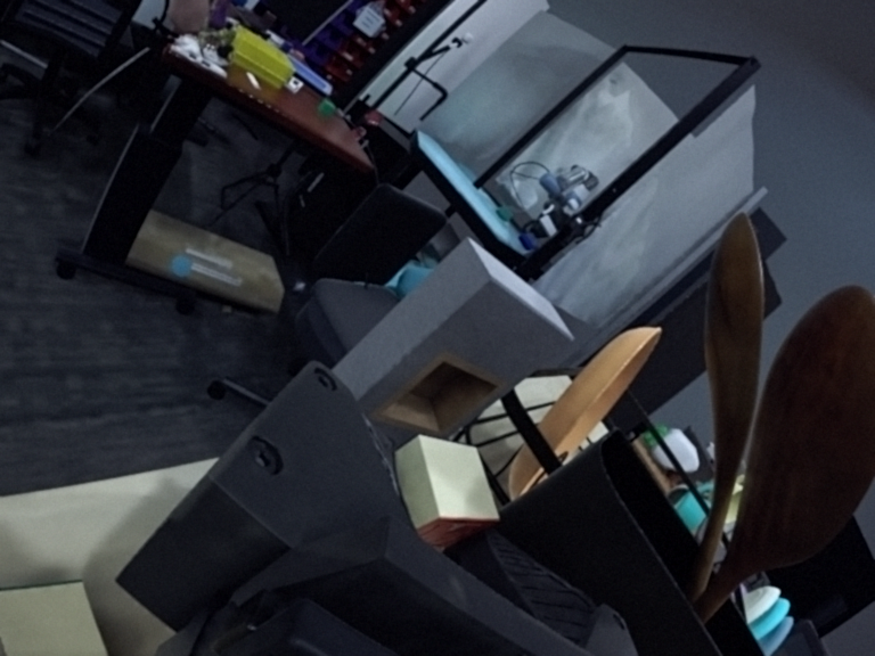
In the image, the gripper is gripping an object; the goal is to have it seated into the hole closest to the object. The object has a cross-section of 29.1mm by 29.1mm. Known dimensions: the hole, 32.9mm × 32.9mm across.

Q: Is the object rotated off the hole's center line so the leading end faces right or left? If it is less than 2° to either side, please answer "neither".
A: right
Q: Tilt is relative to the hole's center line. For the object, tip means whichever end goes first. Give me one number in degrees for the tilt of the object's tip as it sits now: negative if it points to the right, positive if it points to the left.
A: -3°
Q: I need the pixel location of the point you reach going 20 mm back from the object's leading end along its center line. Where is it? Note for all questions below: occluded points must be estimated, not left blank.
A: [434, 508]
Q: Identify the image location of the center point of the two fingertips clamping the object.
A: [446, 478]
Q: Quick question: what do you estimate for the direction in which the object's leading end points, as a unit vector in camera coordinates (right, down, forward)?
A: [-0.24, -0.73, 0.64]
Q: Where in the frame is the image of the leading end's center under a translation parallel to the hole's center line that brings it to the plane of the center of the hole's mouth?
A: [408, 419]
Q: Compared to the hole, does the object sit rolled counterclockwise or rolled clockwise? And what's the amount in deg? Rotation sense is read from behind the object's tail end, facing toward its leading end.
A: 3° counterclockwise
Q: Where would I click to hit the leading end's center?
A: [421, 458]
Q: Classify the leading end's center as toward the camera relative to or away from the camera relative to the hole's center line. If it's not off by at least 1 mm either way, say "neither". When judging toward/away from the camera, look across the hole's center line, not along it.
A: away
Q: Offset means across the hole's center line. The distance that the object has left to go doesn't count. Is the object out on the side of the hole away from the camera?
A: Yes
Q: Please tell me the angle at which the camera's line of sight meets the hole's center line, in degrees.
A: 57
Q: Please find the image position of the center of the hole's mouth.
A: [441, 400]
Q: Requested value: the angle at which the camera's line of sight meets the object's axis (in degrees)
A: 66
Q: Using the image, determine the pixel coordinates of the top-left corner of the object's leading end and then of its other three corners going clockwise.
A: [365, 470], [418, 432], [475, 445], [423, 479]
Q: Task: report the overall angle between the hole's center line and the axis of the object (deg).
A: 4
